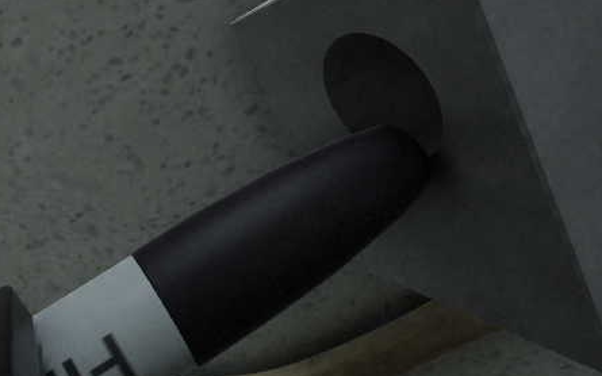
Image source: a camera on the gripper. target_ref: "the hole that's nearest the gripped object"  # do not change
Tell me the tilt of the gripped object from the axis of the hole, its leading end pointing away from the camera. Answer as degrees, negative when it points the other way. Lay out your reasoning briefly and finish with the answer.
If it were straight, the gripped object would be seen about 55° from end-on
It's seen about 56° from end-on
Its rear end leans 56 - 55 = 1° further from the camera, so its leading end points nearer to the camera
So: -1

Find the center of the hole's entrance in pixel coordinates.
(376, 100)

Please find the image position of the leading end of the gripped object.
(401, 155)

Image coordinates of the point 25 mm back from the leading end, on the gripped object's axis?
(289, 227)

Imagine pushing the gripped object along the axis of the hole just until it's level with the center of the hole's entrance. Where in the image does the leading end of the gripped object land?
(410, 149)
